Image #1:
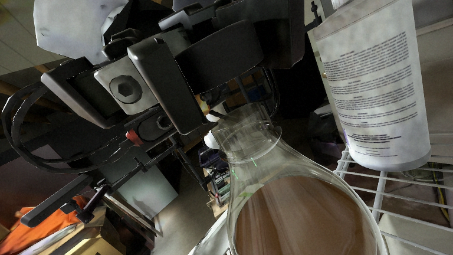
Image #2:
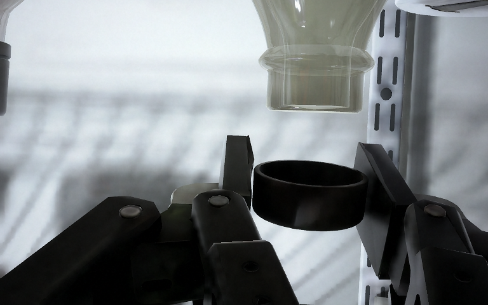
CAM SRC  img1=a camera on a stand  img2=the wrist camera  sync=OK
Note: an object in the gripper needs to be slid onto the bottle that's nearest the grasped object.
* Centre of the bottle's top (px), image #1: (235, 115)
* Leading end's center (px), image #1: (222, 76)
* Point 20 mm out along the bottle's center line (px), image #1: (211, 69)
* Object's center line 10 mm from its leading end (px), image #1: (209, 47)
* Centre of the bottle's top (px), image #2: (313, 112)
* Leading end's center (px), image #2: (310, 172)
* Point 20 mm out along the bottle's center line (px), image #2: (310, 190)
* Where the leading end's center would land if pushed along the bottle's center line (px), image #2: (313, 112)
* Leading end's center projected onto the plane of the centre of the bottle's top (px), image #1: (242, 114)
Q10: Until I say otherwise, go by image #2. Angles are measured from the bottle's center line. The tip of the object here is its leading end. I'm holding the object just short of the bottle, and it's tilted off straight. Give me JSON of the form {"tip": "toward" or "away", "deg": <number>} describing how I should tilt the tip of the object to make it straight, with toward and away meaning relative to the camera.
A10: {"tip": "away", "deg": 8}
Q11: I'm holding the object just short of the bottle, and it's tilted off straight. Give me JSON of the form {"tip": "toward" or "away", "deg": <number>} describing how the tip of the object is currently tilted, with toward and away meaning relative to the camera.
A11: {"tip": "toward", "deg": 8}
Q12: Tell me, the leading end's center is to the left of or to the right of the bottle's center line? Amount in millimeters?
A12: 0 mm
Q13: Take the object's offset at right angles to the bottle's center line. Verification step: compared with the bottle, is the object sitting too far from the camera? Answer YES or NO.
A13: YES
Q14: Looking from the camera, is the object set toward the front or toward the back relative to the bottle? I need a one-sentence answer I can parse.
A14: It is set toward the back.
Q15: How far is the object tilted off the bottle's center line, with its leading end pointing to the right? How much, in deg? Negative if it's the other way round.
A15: 2
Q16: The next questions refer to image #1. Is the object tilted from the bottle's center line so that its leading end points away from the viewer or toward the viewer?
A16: Away
